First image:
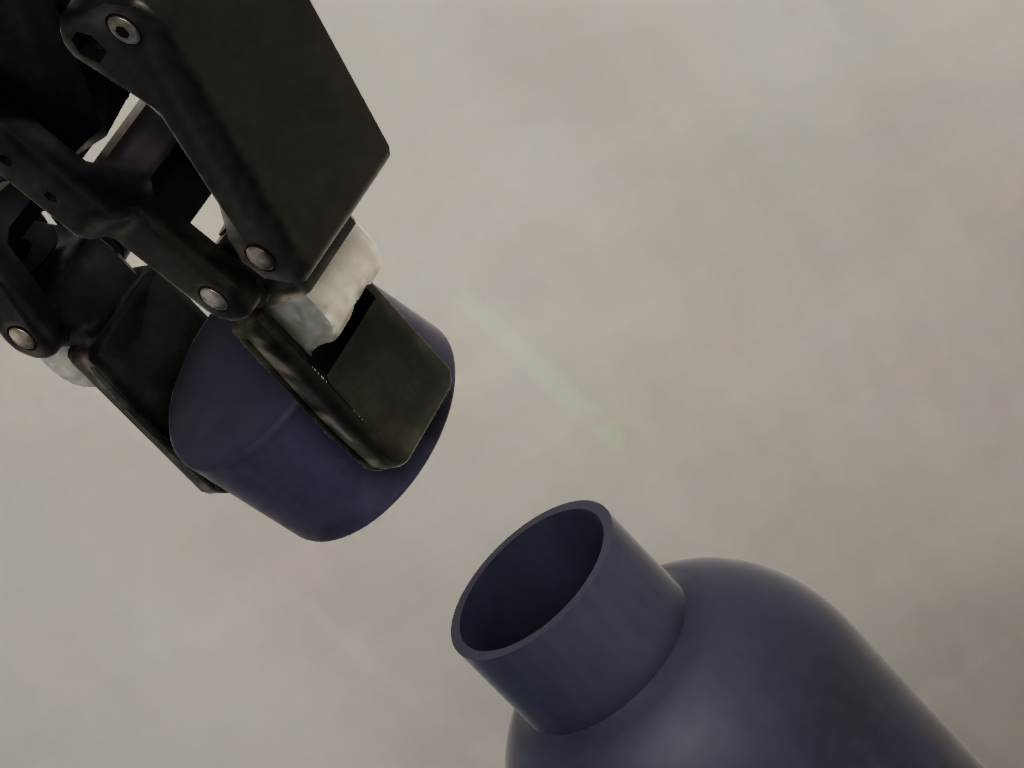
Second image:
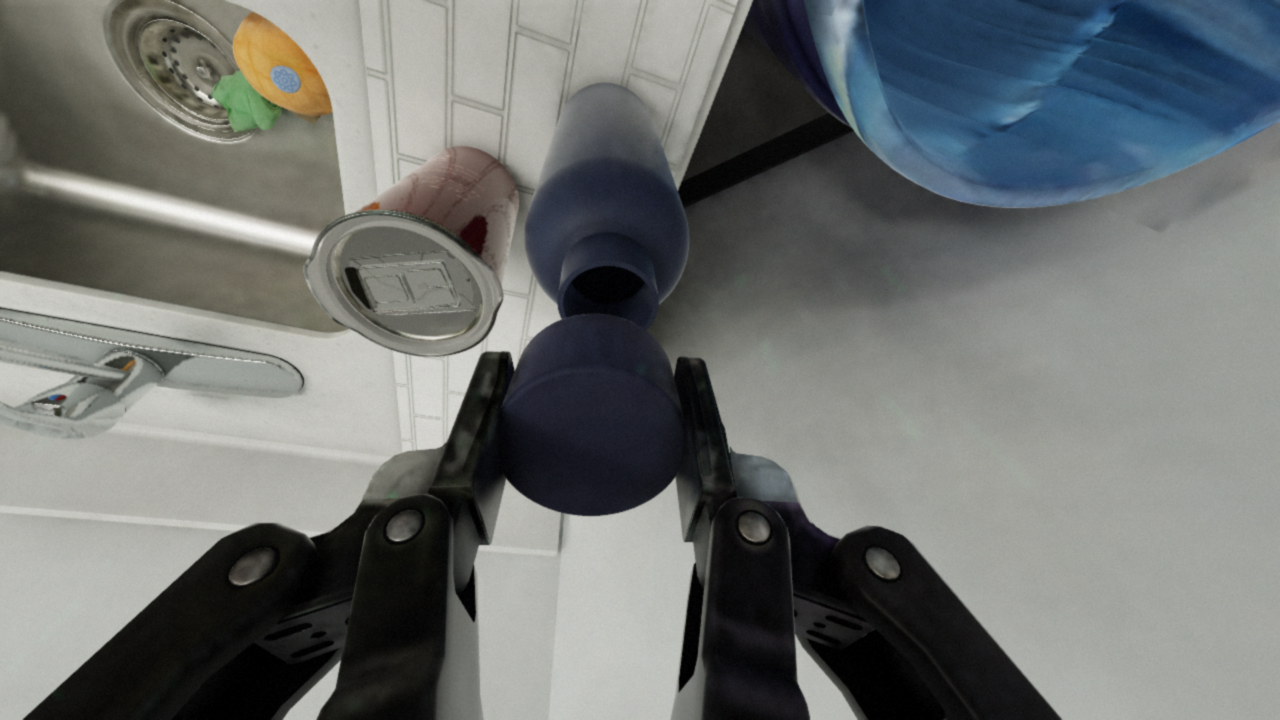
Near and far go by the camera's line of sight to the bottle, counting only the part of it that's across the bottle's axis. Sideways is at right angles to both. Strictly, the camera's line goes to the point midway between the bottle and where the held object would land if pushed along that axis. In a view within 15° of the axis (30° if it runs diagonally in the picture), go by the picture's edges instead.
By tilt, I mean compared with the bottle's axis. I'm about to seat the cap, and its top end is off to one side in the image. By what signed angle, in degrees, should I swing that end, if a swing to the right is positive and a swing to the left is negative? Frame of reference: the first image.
11°

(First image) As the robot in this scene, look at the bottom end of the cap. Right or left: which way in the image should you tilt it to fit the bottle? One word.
left

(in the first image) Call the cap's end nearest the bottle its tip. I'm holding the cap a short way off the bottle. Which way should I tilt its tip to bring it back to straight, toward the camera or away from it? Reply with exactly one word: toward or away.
toward

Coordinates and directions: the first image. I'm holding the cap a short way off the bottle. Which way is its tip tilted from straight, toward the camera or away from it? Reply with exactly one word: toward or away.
away

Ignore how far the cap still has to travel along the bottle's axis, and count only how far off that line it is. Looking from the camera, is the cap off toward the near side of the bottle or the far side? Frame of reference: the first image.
Near side

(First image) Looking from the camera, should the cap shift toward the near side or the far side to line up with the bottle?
Far side
